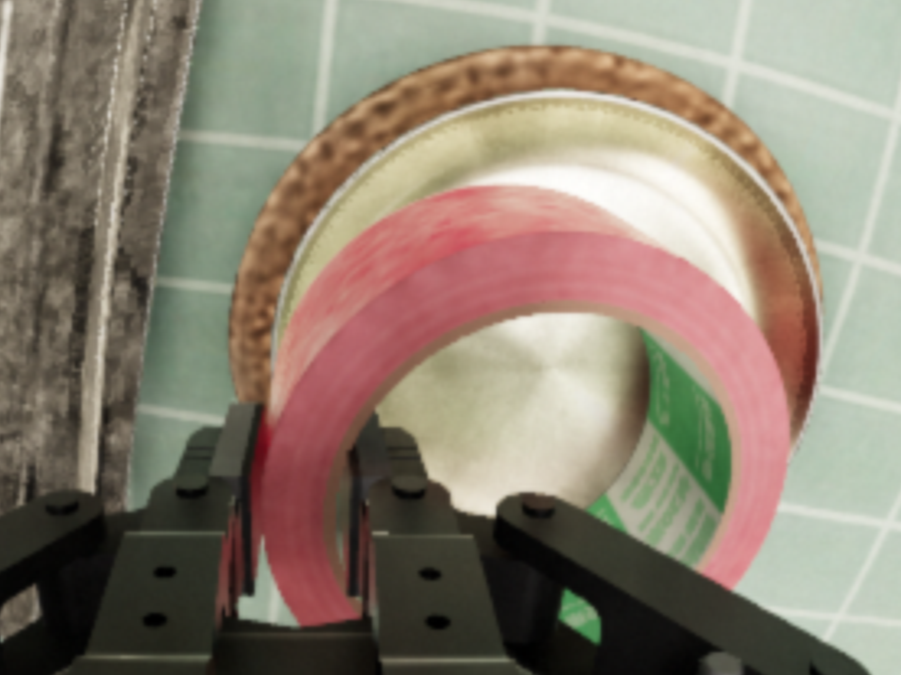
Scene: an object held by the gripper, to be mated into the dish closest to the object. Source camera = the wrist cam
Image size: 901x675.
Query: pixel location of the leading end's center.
[495, 409]
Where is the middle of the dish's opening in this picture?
[559, 388]
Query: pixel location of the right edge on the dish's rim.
[816, 332]
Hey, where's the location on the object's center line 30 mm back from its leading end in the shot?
[527, 477]
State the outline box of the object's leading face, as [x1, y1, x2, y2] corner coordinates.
[272, 183, 697, 586]
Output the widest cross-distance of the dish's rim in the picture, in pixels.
536 px
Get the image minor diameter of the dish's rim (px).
494 px
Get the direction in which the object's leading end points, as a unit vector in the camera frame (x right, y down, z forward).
[0.00, -0.46, 0.89]
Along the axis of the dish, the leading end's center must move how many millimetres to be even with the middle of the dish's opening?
10.6 mm
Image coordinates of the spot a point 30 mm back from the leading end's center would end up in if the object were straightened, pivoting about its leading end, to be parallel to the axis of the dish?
[504, 480]
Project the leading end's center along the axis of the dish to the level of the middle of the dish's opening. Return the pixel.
[493, 388]
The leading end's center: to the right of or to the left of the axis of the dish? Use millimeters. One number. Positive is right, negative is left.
-15.6
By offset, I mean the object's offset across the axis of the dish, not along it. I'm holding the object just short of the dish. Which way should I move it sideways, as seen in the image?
Right.
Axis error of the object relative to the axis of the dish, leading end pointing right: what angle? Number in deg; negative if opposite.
-9
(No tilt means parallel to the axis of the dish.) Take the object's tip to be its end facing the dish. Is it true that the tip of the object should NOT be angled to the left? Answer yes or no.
yes
